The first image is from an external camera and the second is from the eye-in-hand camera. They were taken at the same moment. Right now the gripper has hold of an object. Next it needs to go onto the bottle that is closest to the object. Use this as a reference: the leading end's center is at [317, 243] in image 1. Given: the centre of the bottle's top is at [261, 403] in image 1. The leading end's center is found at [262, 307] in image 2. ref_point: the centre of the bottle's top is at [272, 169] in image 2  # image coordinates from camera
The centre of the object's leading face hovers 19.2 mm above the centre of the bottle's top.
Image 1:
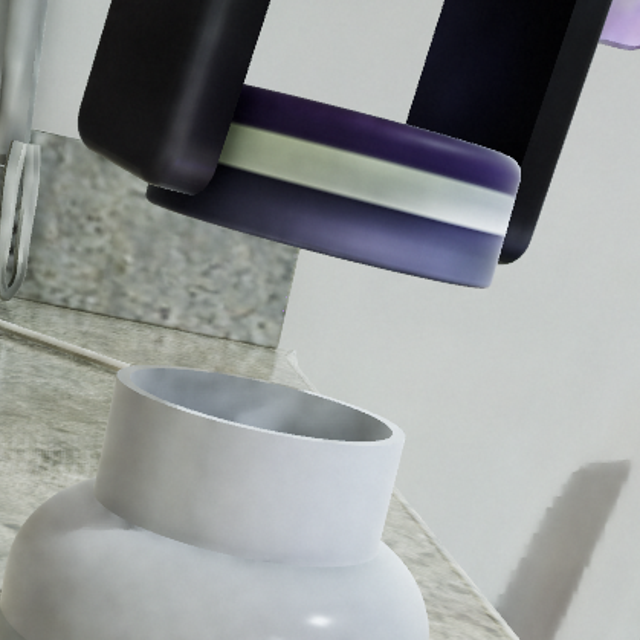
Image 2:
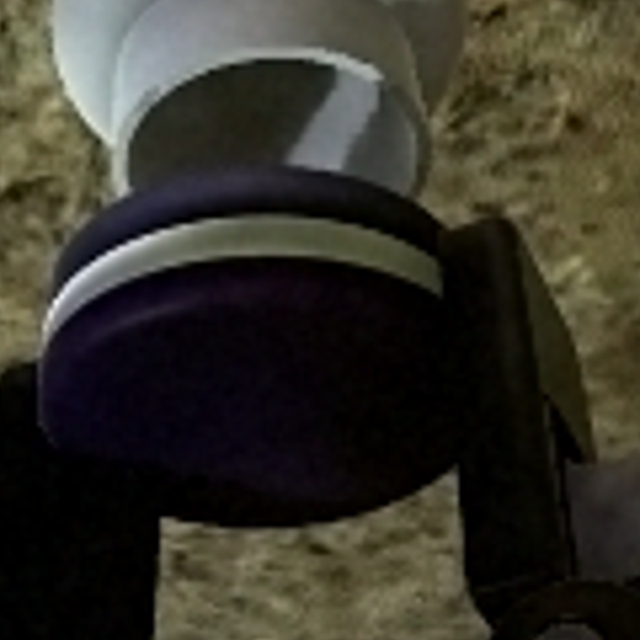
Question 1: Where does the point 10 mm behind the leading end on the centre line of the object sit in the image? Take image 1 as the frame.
[339, 156]
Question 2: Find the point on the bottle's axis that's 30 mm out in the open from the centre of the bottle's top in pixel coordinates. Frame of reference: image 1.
[319, 143]
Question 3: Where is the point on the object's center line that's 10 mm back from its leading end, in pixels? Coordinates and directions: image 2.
[264, 393]
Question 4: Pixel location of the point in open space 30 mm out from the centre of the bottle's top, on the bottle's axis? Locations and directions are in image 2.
[293, 401]
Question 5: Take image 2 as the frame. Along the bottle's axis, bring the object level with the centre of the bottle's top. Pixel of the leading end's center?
[251, 167]
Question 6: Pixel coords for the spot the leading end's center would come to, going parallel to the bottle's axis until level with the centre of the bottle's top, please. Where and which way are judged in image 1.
[280, 407]
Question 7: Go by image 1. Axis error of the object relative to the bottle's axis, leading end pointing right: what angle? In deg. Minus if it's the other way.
-2
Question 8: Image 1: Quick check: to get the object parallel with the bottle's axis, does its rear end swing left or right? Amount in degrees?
2° left
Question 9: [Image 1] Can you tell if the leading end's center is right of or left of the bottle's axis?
Right
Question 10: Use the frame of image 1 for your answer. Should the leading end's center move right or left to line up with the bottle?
Left
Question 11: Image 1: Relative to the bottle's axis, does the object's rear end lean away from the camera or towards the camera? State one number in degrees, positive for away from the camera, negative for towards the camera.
1
